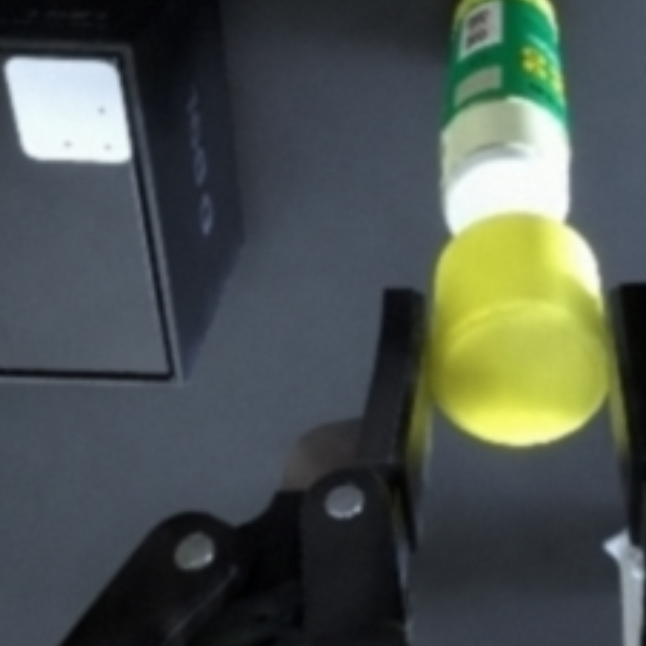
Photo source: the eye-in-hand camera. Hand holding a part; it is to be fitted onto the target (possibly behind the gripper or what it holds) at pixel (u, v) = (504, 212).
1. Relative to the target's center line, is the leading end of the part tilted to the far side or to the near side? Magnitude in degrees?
far side, 1 degree

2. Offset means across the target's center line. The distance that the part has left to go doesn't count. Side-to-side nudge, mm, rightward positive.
-2 mm

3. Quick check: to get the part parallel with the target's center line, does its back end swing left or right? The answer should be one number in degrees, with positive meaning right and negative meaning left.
0

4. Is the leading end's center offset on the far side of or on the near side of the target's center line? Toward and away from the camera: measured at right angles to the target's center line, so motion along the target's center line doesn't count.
far side

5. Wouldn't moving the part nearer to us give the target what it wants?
Yes
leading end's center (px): (516, 281)
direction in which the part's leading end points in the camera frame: [0.00, -0.51, 0.86]
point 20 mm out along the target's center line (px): (504, 266)
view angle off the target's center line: 31 degrees
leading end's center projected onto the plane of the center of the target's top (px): (515, 228)
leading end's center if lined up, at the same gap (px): (504, 264)
